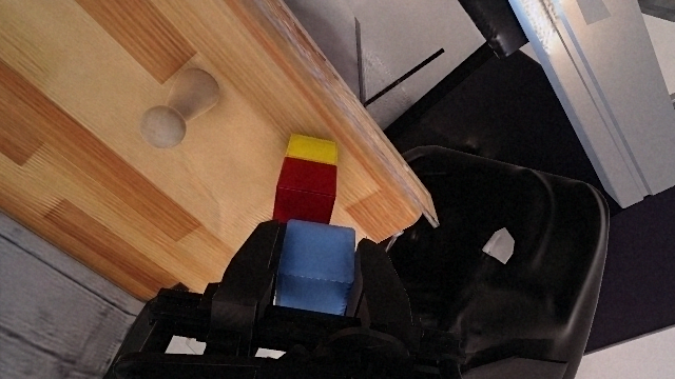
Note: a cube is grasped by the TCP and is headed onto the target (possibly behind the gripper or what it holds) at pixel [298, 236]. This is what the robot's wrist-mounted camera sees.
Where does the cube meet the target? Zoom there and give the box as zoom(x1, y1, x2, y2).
zoom(140, 69, 450, 379)
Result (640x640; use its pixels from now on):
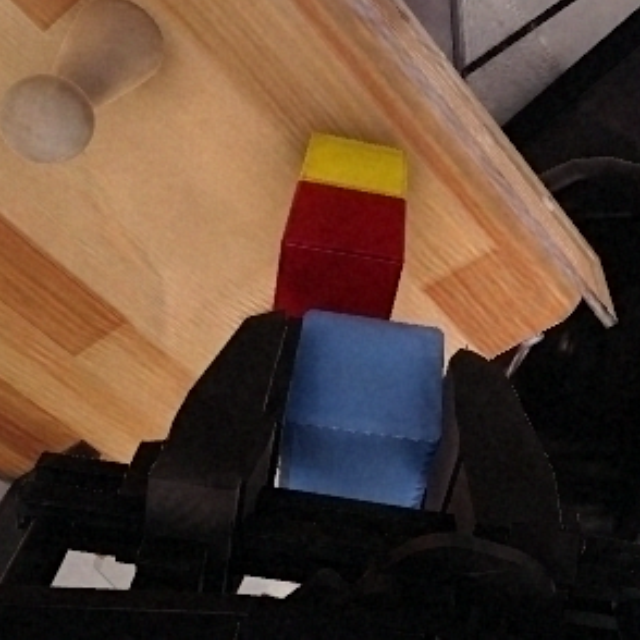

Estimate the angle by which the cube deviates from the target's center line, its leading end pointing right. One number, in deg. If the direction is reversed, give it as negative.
1

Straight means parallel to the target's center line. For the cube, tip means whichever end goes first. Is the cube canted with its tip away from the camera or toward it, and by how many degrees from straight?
Tip toward the camera, 8°

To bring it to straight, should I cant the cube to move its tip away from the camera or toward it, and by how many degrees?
Tip away from the camera, 8°

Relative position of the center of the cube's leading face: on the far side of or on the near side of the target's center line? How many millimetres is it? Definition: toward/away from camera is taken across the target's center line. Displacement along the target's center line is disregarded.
16 mm to the near side

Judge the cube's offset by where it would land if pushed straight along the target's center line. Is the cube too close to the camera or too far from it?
Too close

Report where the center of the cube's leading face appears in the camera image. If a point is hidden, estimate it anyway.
[367, 361]

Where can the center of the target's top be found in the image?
[326, 344]

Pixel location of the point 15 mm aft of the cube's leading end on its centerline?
[360, 416]

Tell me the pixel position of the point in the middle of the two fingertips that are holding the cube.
[367, 376]

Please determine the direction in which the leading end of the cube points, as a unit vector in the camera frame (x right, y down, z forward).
[0.05, -0.67, 0.74]

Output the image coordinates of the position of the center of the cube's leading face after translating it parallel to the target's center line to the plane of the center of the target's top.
[373, 300]
